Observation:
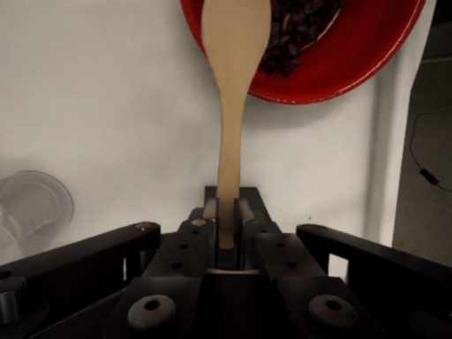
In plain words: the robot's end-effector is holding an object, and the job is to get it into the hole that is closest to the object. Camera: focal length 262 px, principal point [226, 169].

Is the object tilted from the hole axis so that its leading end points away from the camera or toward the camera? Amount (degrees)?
toward, 1°
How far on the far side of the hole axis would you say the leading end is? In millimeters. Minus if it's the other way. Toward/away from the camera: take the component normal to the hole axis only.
4.7
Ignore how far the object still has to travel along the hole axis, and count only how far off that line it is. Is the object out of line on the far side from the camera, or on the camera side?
On the far side from the camera, 4.7 mm.
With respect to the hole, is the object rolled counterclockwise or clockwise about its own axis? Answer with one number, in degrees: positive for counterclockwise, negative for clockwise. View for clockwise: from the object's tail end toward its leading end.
-4
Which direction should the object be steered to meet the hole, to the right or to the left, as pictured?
It should be steered to the right.
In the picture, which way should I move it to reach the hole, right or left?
right
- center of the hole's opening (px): [230, 270]
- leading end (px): [225, 248]
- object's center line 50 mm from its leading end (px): [230, 161]
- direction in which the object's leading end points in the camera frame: [-0.04, 0.95, 0.29]
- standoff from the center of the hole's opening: 10.6 mm
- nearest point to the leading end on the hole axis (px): [231, 254]
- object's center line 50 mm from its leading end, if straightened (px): [231, 162]
